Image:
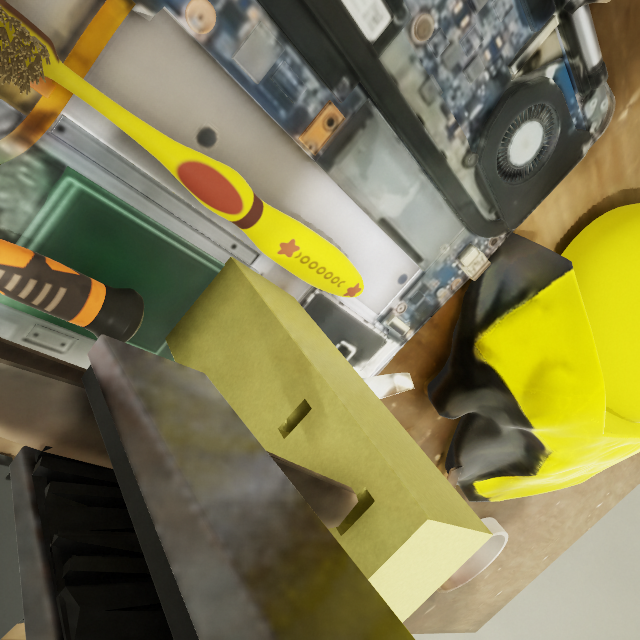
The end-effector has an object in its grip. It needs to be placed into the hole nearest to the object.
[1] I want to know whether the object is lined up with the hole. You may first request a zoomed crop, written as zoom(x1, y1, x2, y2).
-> zoom(310, 460, 420, 570)
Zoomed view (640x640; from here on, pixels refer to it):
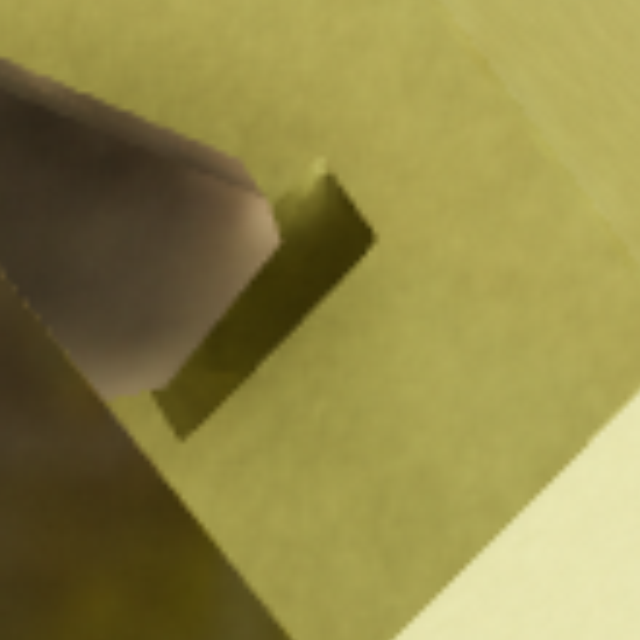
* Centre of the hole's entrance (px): [251, 299]
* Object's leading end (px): [211, 294]
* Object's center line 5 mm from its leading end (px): [124, 263]
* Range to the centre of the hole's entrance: 12.2 cm
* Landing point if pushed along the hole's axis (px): [263, 305]
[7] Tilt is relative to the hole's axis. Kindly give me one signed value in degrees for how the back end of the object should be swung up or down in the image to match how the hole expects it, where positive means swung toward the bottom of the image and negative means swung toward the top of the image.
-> +5°
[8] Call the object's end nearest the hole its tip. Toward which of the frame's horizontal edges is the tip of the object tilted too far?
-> Toward the bottom edge
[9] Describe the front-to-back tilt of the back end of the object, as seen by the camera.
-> Leaning away from the camera
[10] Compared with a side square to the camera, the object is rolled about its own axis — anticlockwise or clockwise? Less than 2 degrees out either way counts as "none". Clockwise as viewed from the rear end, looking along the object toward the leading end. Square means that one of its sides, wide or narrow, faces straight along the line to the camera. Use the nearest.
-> Clockwise
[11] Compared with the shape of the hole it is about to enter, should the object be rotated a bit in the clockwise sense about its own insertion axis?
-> Yes
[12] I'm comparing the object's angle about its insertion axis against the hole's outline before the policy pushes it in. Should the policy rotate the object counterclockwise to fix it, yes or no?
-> No.
